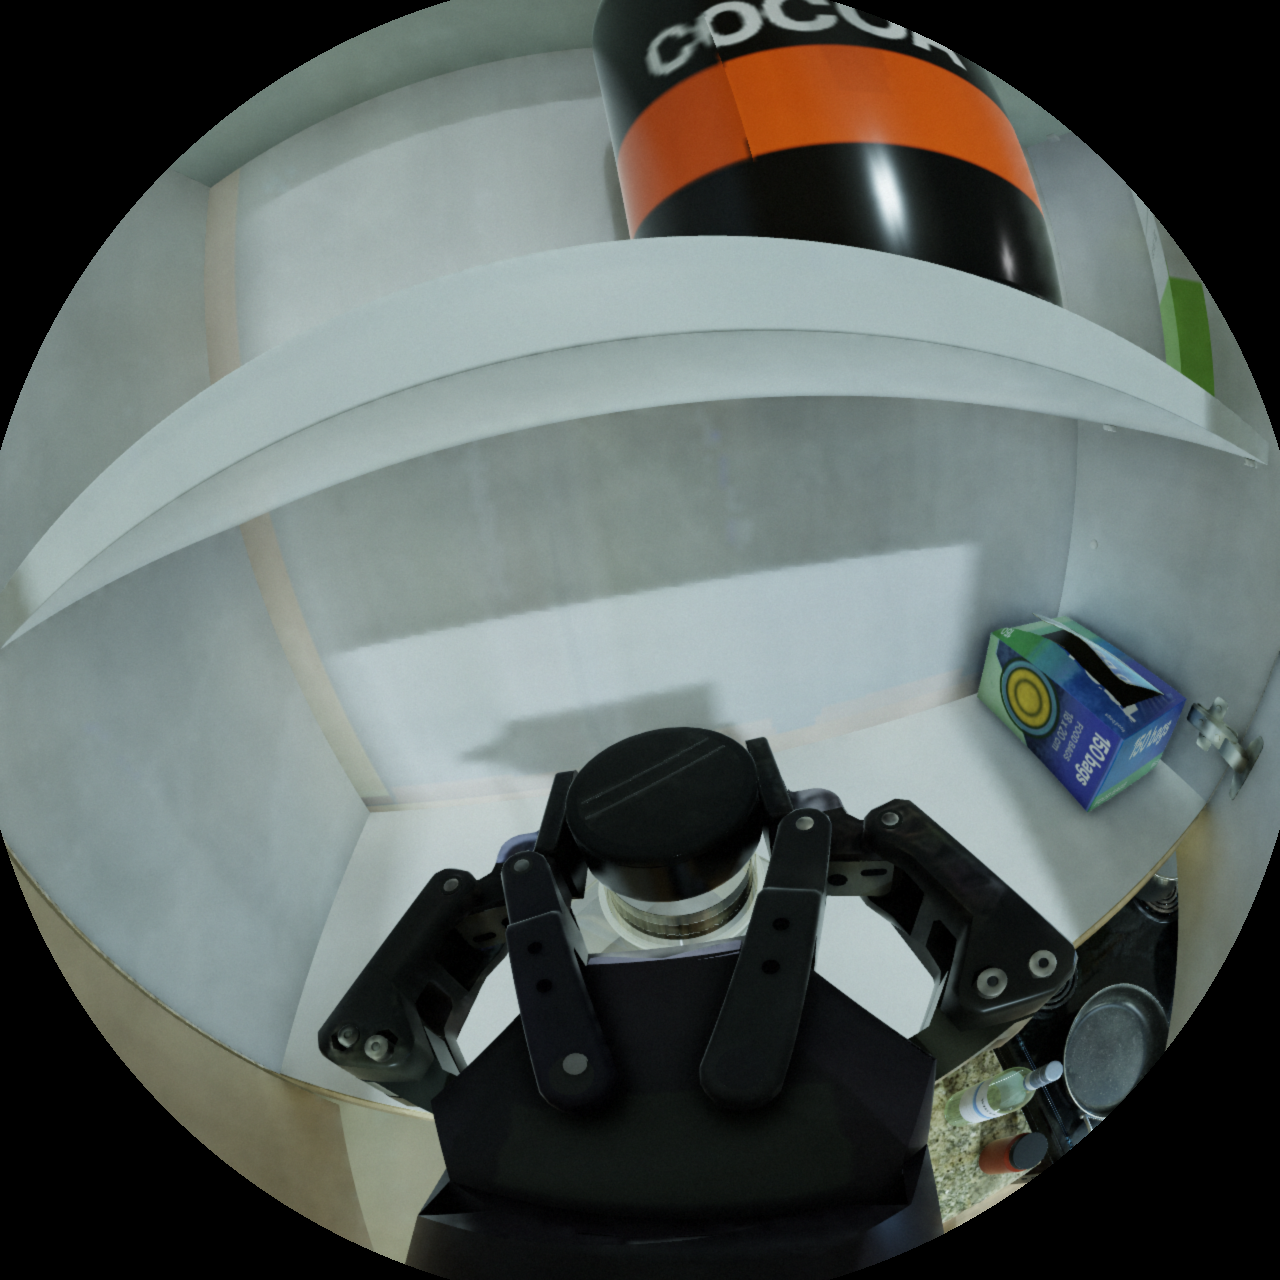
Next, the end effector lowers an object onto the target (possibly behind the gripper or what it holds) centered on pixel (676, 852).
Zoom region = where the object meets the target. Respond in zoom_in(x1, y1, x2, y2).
zoom_in(490, 670, 810, 990)
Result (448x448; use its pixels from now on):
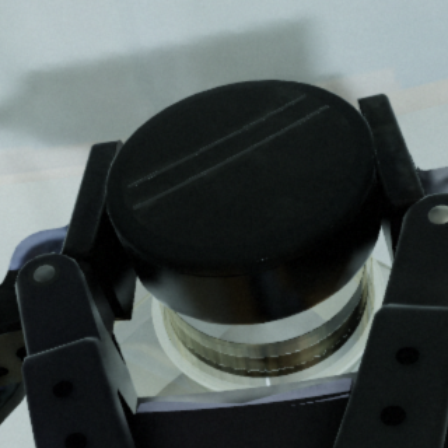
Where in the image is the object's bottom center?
(253, 222)
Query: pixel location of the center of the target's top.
(261, 255)
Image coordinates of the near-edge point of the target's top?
(276, 348)
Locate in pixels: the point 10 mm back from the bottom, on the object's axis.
(245, 190)
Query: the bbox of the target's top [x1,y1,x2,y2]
[152, 178, 372, 350]
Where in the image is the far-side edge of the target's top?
(248, 179)
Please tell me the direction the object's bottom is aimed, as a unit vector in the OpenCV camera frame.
[0.22, 0.90, 0.38]
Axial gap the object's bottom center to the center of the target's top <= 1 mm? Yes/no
no
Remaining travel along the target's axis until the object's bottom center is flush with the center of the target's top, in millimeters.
9.2 mm
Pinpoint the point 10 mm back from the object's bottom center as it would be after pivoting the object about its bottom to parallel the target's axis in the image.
(248, 191)
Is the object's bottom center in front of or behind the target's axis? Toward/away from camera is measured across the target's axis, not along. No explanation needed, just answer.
behind
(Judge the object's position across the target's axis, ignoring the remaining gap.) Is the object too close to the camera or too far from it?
Too far
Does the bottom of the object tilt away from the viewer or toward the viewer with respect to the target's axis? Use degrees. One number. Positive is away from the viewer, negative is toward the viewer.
-3
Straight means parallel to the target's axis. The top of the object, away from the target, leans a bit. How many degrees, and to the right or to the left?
4° to the left
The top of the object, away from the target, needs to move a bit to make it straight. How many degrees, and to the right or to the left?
4° to the right
